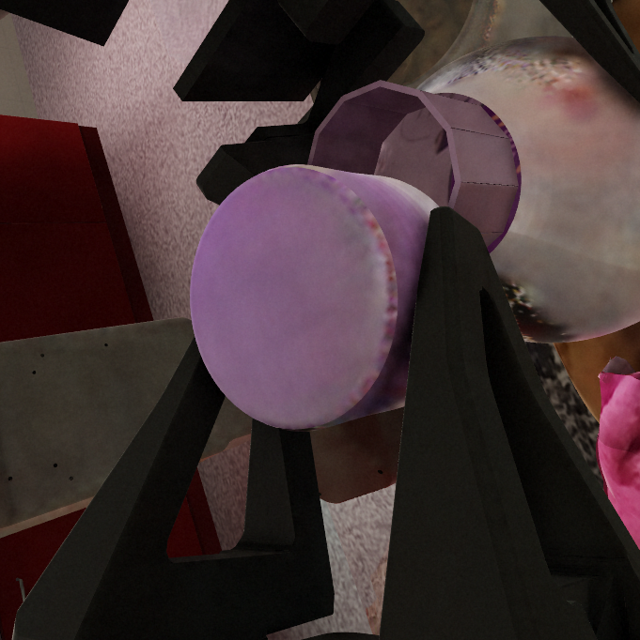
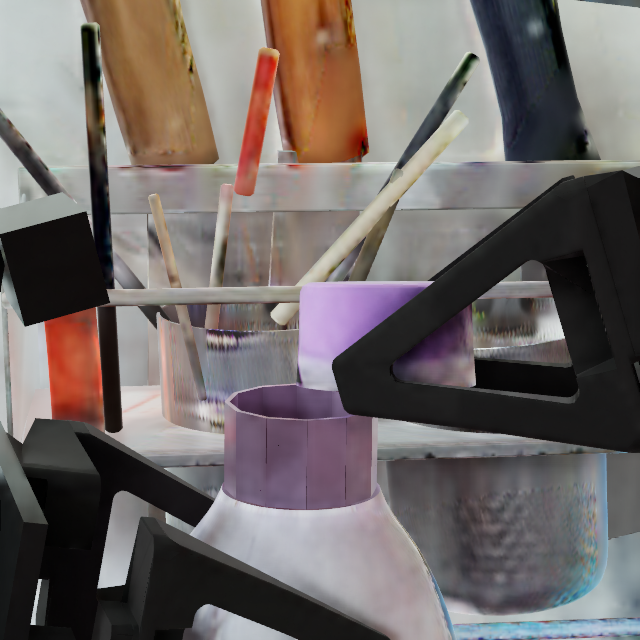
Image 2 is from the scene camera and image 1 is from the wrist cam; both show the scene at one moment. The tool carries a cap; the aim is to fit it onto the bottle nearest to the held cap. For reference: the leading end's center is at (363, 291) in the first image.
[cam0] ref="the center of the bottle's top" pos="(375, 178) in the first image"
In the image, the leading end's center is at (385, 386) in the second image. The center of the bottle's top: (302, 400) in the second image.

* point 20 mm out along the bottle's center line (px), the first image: (312, 174)
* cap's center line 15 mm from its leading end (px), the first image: (322, 293)
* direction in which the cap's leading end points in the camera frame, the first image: [0.54, 0.06, 0.84]
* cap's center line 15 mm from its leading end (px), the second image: (385, 331)
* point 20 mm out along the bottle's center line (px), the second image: (302, 330)
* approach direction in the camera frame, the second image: [-0.01, 0.98, 0.19]
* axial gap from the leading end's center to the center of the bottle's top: 6.2 mm
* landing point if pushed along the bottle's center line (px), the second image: (385, 408)
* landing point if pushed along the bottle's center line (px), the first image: (381, 289)
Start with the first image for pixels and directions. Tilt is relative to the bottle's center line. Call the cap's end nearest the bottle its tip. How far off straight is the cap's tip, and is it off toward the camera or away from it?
8°, away from the camera
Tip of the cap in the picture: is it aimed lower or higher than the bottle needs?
lower
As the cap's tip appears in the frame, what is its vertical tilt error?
Tip tilted down
